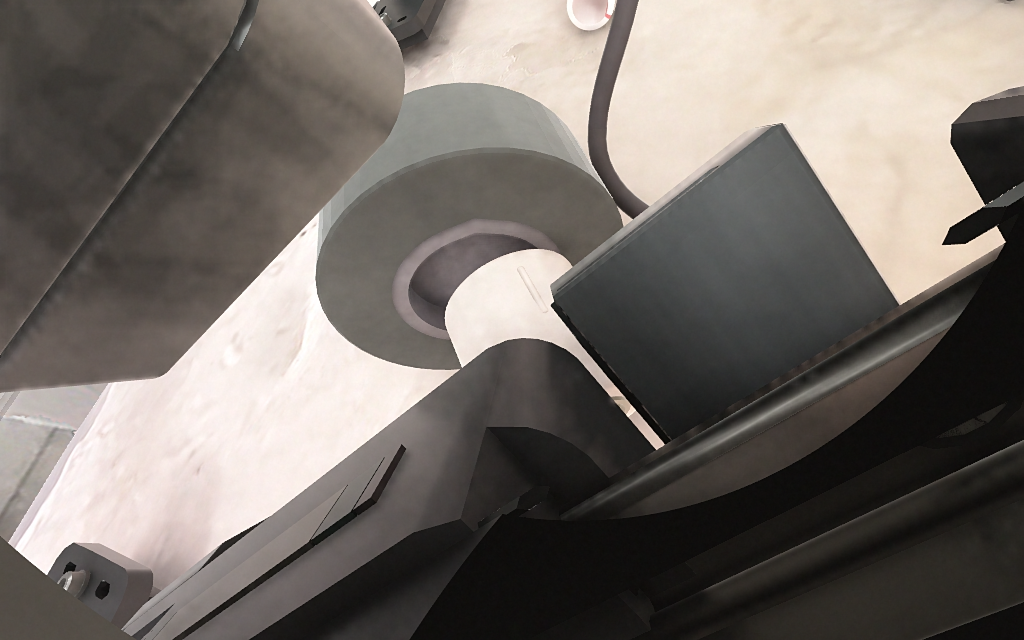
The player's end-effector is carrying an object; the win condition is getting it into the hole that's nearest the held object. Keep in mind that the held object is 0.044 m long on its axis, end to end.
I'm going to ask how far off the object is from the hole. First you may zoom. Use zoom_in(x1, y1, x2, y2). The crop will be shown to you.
zoom_in(290, 100, 630, 440)
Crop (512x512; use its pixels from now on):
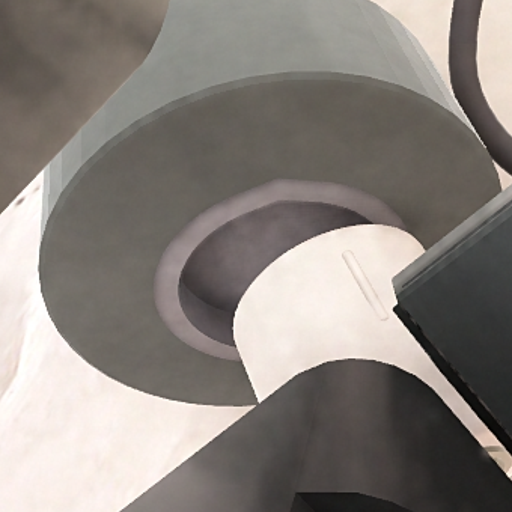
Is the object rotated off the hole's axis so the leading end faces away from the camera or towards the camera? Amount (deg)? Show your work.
Leading end at (331, 300)
10 mm back along its center line: (351, 338)
If it were straight, that would be at (343, 339)
The difference has a component of 1.7 px away from the camera
At about 3.0 px/mm, that's 1.7 / 3.0 = 0.6 mm
Its back end leans asin(0.6 / 10) = 3° that way, so its leading end points towards the camera
Answer: Towards, 3°
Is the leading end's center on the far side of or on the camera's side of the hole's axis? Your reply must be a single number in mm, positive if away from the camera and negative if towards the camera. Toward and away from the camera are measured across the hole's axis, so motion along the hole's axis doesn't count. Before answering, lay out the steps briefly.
Leading end at (331, 300), hole at (287, 285)
Gap along the axis ≈ 5.6 mm
Pushed straight in, it lands at (325, 280)
Its miss has a component of 5.2 px away from the camera
Scale that way ≈ 3.22 px/mm
Offset = 5.2 / 3.22 = 1.6 mm
Answer: 1.6
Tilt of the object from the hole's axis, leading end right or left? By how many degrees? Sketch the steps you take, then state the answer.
Leading end at (331, 300)
10 mm back along its center line: (351, 338)
If it were straight, that would be at (343, 339)
The difference has a component of 8.2 px right
At about 5.23 px/mm, that's 8.2 / 5.23 = 1.6 mm
Its back end leans asin(1.6 / 10) = 9° that way, so its leading end points left
Answer: Left, 9°
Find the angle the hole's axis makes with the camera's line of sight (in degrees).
49°
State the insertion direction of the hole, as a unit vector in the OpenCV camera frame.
[-0.23, -0.78, 0.59]
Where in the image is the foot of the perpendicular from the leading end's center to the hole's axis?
(293, 306)
